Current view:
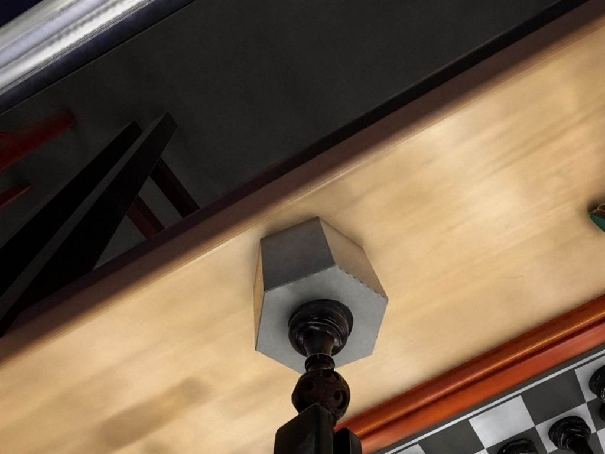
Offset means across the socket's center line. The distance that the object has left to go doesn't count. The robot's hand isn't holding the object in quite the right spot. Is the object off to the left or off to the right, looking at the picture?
It's off to the left.
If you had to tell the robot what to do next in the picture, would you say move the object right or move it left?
I'd say move it right.
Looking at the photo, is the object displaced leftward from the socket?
Yes
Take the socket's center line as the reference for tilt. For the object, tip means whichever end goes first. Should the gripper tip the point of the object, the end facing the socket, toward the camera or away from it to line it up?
Toward the camera
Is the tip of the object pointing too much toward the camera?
No
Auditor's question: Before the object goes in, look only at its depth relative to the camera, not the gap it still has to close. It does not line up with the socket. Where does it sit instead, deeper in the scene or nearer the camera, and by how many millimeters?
Nearer the camera, 3 mm
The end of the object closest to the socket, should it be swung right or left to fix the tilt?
It should be swung left.
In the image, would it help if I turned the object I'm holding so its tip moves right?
No
